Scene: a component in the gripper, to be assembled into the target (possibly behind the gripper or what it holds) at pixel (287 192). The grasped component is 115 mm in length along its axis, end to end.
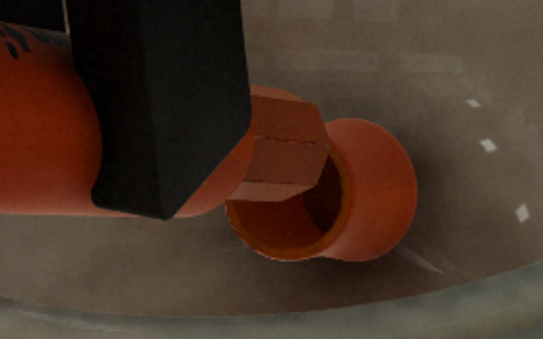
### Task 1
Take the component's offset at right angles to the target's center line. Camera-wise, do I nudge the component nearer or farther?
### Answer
farther
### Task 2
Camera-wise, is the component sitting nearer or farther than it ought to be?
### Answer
nearer
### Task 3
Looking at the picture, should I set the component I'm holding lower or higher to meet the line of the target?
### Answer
lower
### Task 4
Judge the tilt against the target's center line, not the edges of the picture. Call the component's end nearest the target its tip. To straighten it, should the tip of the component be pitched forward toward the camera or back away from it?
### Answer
The tip should be pitched back away from the camera.
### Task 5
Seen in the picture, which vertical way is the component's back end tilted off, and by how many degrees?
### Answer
Up, 2°
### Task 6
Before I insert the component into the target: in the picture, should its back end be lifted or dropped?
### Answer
Dropped
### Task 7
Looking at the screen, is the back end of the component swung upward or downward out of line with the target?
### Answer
upward
